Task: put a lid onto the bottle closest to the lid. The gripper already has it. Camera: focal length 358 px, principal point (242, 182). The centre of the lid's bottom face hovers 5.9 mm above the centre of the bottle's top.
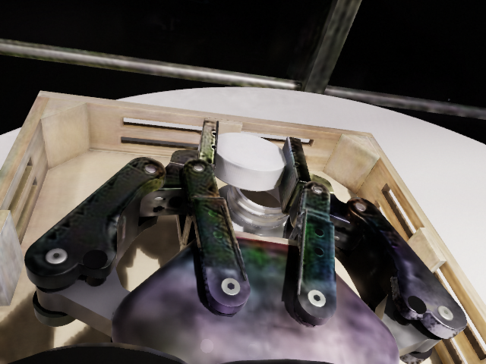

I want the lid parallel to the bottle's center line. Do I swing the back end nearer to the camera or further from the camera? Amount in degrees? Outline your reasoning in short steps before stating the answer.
If it were straight, the lid would be seen about 51° from end-on
It's seen about 62° from end-on
Its back end leans 62 - 51 = 11° further from the camera, so its lower end points nearer to the camera
So: 11 degrees nearer

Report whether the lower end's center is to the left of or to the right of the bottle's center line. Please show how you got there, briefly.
Lower end at (244, 169), bottle at (265, 185)
Gap along the axis ≈ 5.9 mm
Pushed straight on, it lands at (242, 177)
Its miss has a component of 24.8 px to the left
Scale that way ≈ 1.89 px/mm
Offset = 24.8 / 1.89 = 13.1 mm
So: left

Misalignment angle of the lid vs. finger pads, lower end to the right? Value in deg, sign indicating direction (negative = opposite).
0
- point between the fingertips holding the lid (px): (248, 143)
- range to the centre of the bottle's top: 19.0 cm
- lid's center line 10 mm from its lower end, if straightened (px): (249, 154)
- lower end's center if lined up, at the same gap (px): (268, 177)
